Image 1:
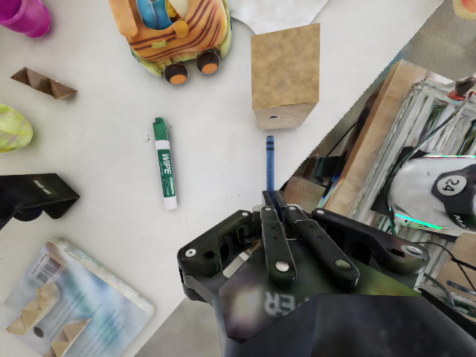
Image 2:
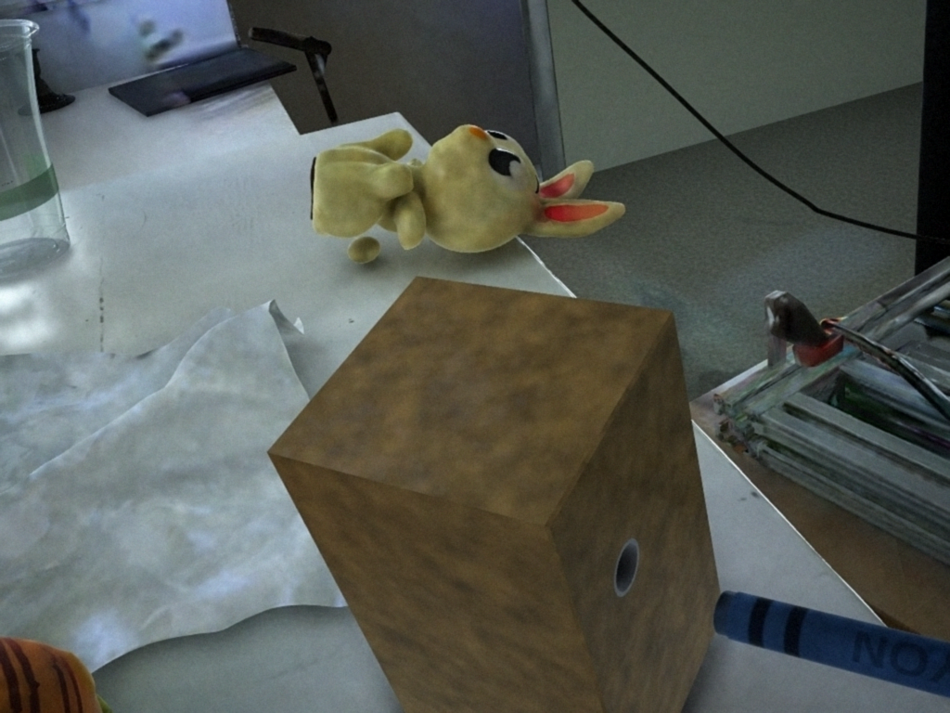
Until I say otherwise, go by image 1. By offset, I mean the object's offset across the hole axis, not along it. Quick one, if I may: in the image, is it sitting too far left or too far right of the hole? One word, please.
left
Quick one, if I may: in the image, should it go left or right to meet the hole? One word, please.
right
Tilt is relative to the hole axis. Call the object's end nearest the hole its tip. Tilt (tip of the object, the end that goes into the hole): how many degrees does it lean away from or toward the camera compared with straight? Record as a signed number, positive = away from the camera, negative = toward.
4°
